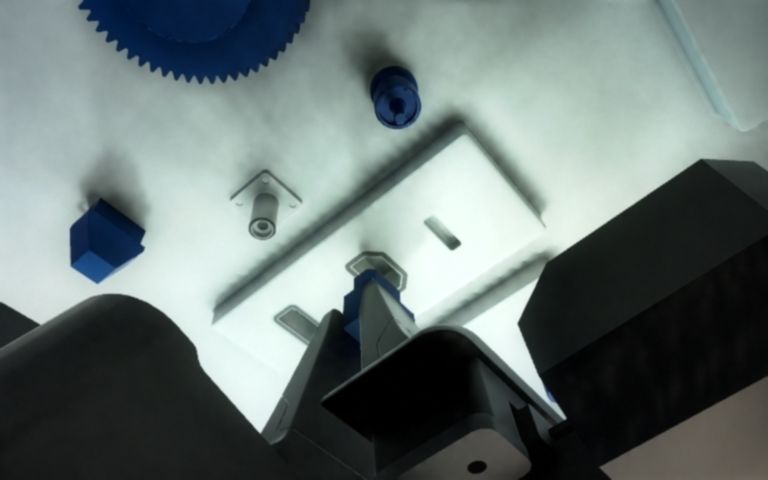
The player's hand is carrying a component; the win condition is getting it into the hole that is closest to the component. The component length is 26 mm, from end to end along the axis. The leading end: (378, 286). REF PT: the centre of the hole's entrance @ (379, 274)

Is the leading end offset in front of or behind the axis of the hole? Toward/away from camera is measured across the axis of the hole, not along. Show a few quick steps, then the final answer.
Leading end at (378, 286), hole at (379, 274)
Gap along the axis ≈ 8.8 mm
Pushed straight in, it lands at (377, 270)
Its miss has a component of 3.8 px toward the viewer
Scale that way ≈ 2.22 px/mm
Offset = 3.8 / 2.22 = 1.7 mm
So: in front
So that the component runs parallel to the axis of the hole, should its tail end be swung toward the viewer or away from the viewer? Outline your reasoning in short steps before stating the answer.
Leading end at (378, 286)
10 mm back along its center line: (379, 305)
If it were straight, that would be at (381, 306)
The difference has a component of 1.4 px toward the viewer
At about 2.3 px/mm, that's 1.4 / 2.3 = 0.6 mm
Its tail end leans asin(0.6 / 10) = 3° that way, so its leading end points away from the viewer
So: away
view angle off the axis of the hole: 39°
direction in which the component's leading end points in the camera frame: [-0.02, -0.53, 0.85]
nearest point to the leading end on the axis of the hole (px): (381, 290)
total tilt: 4°
